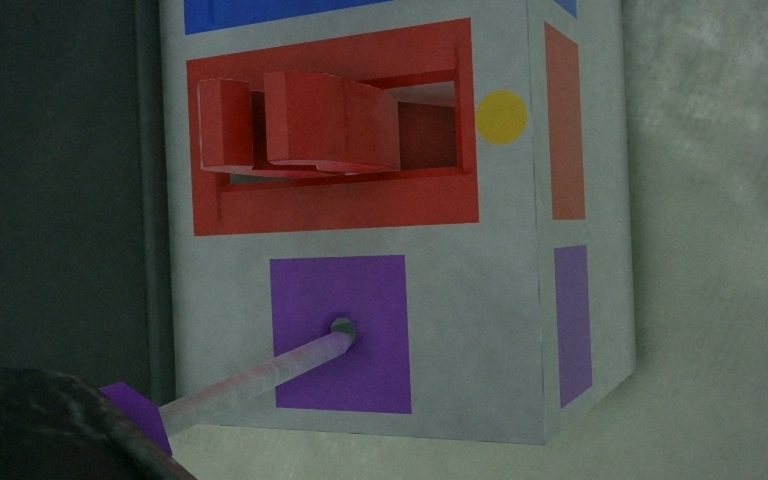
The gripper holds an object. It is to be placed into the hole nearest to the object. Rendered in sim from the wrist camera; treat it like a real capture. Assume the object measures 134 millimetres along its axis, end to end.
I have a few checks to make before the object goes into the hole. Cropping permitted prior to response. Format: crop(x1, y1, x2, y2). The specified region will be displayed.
crop(310, 290, 440, 420)
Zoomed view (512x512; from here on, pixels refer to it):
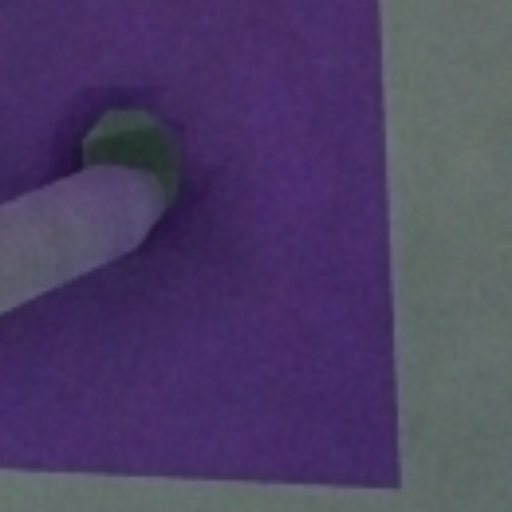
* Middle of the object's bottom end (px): (144, 193)
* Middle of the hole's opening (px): (110, 173)
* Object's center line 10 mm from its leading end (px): (56, 233)
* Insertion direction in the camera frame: [0.43, -0.02, 0.90]
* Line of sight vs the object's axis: 31°
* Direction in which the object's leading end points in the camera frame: [0.43, -0.12, 0.90]
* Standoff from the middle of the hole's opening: 2 mm
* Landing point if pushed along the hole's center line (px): (157, 190)

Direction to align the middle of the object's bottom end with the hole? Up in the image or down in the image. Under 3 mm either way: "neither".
neither

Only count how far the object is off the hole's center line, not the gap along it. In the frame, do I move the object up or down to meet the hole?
up

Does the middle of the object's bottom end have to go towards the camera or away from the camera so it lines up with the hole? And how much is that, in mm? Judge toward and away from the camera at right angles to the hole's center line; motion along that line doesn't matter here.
Away, 3 mm

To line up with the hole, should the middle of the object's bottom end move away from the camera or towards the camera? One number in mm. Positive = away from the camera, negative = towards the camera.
3

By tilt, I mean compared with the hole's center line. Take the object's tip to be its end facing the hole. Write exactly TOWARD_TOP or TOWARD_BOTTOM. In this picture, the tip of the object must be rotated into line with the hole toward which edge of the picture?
TOWARD_BOTTOM

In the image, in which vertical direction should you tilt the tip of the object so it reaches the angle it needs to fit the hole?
Down
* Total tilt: 5°
